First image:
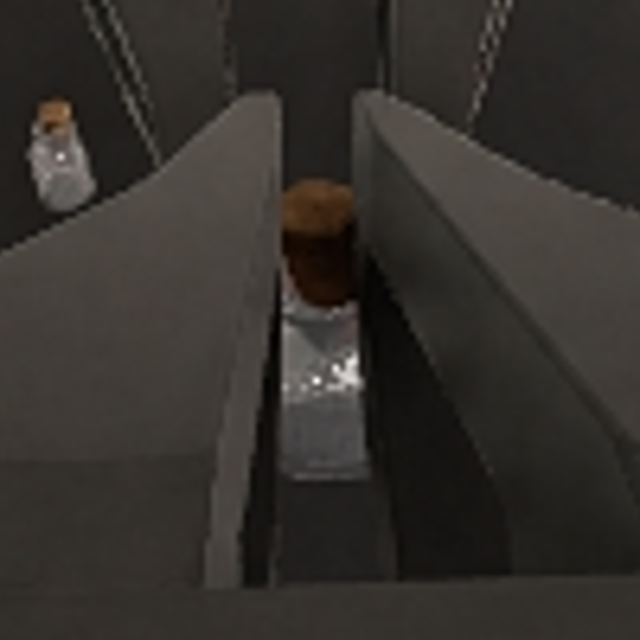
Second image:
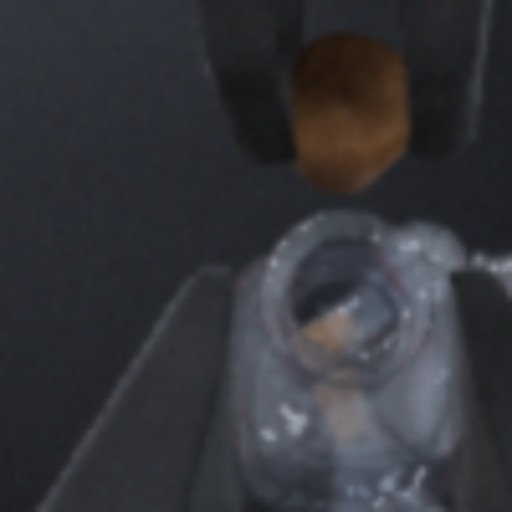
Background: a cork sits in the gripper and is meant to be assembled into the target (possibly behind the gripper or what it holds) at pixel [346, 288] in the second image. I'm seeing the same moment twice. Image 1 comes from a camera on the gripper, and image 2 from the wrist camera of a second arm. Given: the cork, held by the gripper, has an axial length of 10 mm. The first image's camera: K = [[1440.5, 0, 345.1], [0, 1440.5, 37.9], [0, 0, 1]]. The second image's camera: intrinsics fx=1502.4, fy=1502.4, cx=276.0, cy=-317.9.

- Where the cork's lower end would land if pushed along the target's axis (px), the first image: (332, 324)
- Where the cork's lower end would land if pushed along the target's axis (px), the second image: (335, 183)
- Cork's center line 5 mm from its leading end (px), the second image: (344, 123)

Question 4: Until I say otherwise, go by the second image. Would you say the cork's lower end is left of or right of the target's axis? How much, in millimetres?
Left, 0.7 mm

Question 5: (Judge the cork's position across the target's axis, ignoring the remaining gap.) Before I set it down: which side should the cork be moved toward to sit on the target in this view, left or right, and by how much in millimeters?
Right, 0.7 millimeters
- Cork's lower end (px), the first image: (330, 293)
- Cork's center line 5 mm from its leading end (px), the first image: (321, 250)
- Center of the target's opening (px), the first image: (322, 271)
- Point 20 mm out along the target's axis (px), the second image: (347, 136)

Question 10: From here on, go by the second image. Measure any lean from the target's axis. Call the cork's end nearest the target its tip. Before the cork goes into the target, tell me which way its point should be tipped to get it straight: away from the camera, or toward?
Toward

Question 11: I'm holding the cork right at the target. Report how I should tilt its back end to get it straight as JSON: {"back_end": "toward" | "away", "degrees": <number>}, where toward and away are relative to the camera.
{"back_end": "away", "degrees": 4}
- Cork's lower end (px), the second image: (334, 154)

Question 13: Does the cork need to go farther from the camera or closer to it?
Closer to the camera, by 6.5 mm.

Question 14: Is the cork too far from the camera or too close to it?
Too far from the camera, by 6.5 mm.
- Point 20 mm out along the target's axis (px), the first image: (313, 103)
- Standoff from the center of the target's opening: 4.0 mm

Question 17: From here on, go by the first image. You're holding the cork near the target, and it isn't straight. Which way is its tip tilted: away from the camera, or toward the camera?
toward

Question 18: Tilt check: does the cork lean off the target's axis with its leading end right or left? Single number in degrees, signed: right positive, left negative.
7

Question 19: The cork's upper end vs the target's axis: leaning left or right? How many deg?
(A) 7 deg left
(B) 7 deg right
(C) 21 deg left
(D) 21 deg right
A
